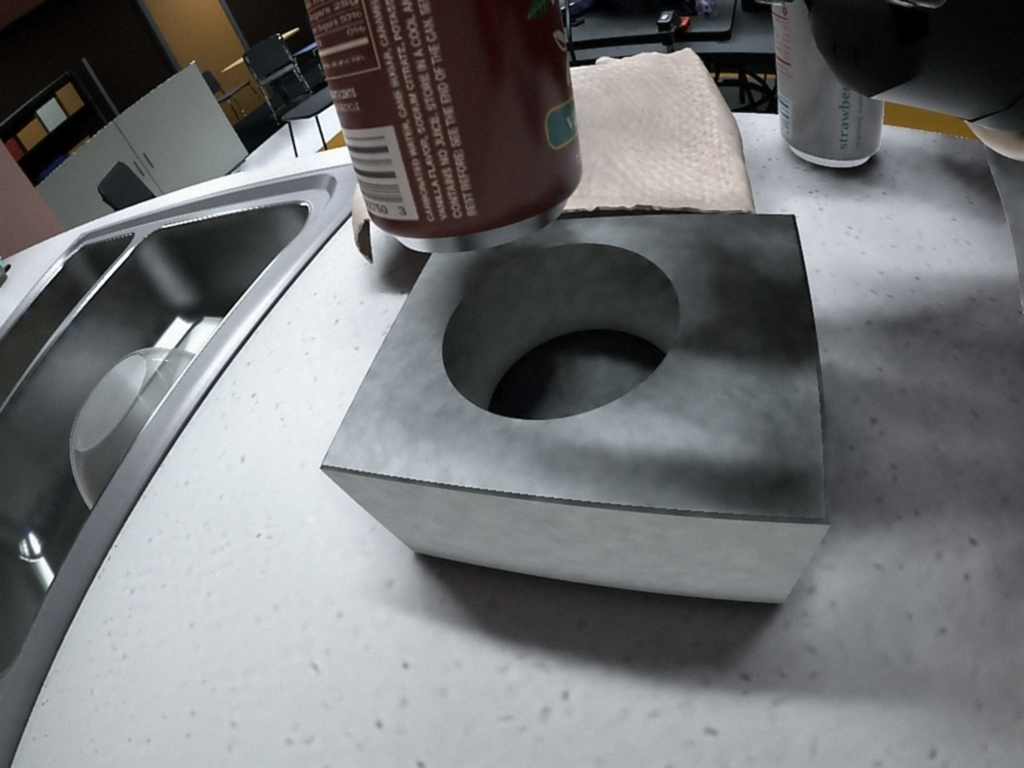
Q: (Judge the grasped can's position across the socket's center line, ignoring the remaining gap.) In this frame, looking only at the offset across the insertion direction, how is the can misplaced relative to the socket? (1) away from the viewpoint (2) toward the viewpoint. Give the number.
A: 1

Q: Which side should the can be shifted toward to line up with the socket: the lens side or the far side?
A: the lens side

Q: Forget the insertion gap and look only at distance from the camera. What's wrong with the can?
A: Too far from the camera.

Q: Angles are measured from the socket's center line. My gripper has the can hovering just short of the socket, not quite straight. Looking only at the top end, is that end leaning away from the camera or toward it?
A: Away from the camera.

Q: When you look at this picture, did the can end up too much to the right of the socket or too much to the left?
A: left

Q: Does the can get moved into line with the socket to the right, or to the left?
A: right

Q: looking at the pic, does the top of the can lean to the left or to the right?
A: right

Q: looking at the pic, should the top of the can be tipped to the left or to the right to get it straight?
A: left

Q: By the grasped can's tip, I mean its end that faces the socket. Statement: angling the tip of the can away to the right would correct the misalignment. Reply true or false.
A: true
